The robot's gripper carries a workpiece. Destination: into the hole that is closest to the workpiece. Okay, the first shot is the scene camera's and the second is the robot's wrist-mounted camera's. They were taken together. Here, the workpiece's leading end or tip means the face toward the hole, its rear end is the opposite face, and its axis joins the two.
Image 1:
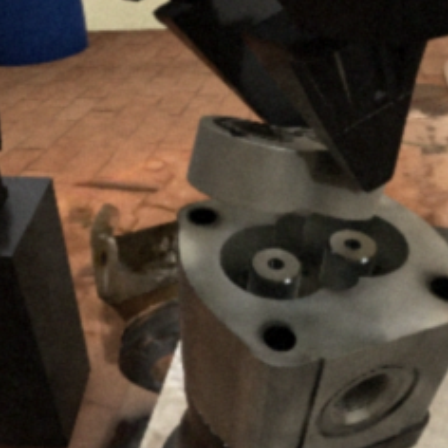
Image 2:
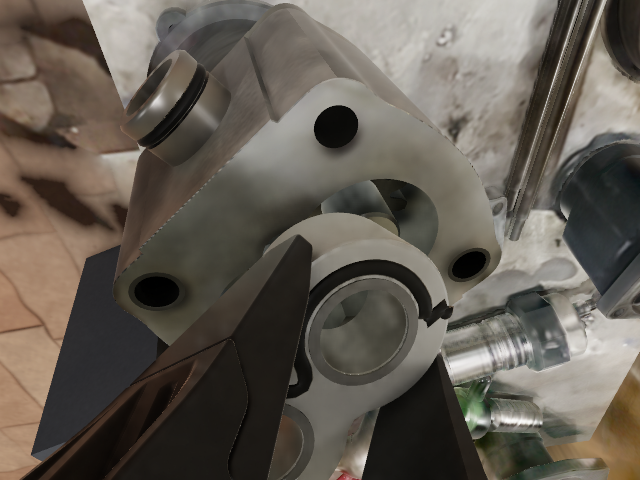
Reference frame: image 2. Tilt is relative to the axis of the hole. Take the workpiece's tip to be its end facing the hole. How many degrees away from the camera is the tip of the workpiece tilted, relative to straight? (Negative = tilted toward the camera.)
19°
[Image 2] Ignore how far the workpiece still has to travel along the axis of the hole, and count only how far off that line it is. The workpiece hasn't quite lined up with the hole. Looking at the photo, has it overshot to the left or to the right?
It has overshot to the left.
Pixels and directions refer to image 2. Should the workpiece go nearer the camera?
No
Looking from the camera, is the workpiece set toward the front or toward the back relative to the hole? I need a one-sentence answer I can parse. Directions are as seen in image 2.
It is set toward the front.
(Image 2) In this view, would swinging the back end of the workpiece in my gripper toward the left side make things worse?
No
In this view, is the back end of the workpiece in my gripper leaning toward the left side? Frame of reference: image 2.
No
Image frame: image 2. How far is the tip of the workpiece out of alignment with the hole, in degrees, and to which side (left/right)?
9 degrees, left
